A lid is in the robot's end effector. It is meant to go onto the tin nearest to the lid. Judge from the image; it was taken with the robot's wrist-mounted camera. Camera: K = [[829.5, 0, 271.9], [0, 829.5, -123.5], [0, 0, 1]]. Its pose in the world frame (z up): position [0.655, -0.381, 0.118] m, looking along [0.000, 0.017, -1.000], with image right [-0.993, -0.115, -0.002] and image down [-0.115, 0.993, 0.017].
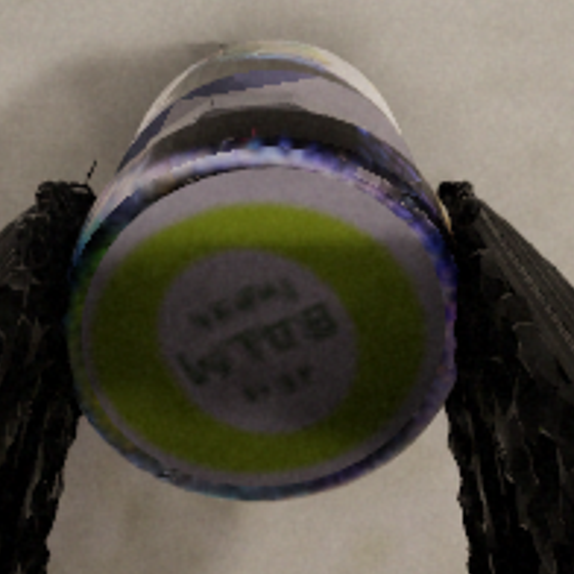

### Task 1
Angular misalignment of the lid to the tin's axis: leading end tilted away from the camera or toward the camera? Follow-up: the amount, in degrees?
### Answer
toward, 11 deg

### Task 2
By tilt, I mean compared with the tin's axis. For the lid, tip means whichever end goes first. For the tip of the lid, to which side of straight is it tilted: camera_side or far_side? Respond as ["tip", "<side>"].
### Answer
["tip", "camera_side"]

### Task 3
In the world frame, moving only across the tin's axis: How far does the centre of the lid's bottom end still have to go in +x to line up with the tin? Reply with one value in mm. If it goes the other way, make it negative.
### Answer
+0.2

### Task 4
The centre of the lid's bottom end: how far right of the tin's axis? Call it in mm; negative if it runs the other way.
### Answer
+0.1

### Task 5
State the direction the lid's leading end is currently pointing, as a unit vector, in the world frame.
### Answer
[0.01, -0.19, -0.98]

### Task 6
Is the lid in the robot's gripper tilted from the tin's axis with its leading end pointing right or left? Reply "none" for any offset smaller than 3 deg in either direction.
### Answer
none

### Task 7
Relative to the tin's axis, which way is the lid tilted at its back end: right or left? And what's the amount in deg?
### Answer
left, 1 deg

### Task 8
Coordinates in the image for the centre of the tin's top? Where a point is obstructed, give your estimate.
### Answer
x=262, y=258

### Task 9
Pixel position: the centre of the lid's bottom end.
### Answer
x=263, y=288

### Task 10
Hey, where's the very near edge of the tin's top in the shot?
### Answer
x=267, y=100

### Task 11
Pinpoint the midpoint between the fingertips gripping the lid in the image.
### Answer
x=266, y=232

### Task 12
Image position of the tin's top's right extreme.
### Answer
x=421, y=262

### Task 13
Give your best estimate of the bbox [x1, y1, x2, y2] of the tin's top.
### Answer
[108, 103, 417, 410]

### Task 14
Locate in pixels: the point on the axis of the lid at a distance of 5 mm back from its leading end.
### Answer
x=261, y=322

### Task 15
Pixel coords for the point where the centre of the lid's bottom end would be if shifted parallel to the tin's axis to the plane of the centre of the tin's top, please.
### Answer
x=263, y=261

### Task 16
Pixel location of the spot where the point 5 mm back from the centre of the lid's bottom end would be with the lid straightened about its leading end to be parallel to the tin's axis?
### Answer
x=262, y=313

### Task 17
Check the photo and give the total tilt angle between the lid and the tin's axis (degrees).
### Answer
11 deg
